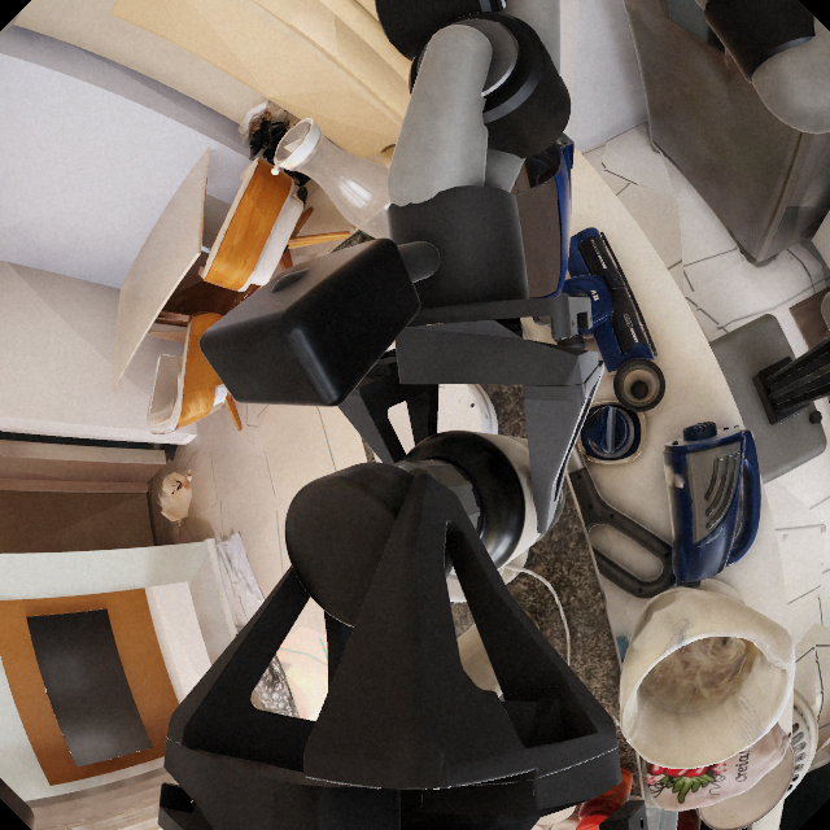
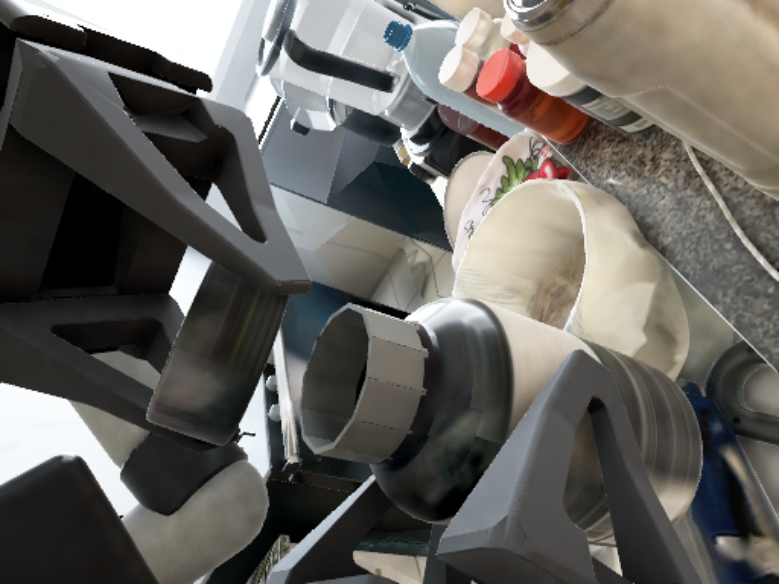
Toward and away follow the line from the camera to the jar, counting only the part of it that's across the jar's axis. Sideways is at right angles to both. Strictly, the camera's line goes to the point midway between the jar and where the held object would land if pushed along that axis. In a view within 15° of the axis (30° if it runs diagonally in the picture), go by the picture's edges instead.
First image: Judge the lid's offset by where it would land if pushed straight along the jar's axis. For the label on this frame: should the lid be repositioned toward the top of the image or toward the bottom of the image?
Top

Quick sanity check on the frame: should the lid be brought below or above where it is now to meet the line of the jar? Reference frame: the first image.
Above

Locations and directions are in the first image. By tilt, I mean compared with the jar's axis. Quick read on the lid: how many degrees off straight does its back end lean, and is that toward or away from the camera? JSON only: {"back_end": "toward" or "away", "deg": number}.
{"back_end": "toward", "deg": 3}

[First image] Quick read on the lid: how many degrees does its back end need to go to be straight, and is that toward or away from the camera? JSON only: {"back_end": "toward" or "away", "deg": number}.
{"back_end": "away", "deg": 3}

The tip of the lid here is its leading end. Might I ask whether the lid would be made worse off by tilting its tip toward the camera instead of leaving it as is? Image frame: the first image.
No

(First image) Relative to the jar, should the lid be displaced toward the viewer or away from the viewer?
Away from the viewer

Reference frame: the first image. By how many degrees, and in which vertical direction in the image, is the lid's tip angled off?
13° up

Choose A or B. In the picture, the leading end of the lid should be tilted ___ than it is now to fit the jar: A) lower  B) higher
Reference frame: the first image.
A
